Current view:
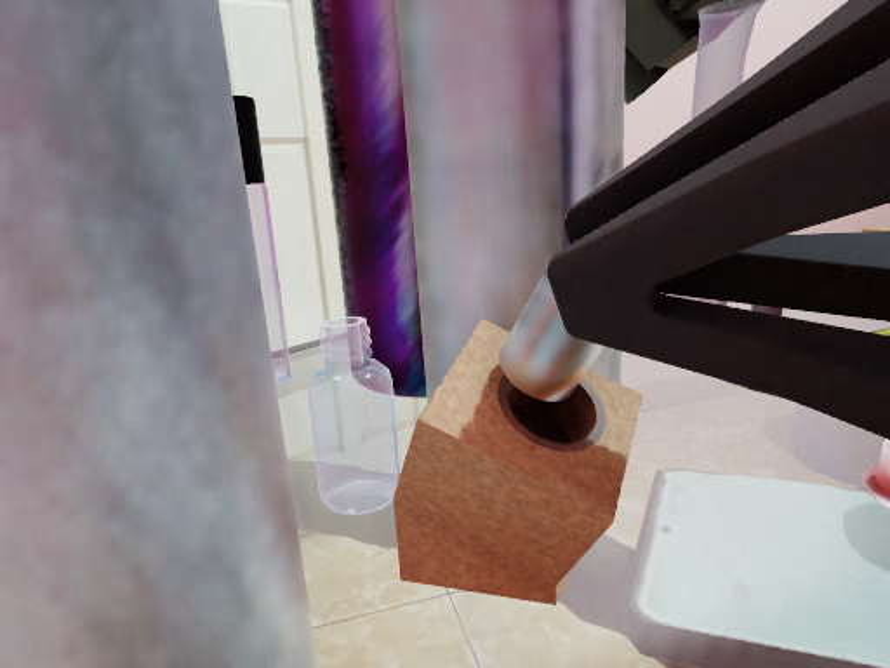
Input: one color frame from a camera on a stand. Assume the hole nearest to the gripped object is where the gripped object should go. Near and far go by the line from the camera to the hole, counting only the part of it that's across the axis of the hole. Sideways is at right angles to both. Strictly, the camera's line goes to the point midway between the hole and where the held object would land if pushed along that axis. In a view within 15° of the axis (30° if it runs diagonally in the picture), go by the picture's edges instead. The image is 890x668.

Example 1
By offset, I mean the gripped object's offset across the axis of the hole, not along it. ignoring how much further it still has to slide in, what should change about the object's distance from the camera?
make it closer

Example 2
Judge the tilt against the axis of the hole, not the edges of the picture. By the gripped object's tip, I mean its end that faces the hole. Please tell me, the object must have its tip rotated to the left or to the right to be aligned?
To the right.

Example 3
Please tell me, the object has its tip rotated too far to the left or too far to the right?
Too far to the left.

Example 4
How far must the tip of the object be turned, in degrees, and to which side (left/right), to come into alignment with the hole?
5.0 degrees, right

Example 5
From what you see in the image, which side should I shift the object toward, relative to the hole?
The right

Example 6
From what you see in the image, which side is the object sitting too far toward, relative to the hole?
The left

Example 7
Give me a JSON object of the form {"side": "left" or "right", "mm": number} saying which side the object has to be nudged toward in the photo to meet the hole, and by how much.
{"side": "right", "mm": 6}

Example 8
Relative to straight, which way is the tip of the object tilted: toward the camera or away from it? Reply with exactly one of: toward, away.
toward
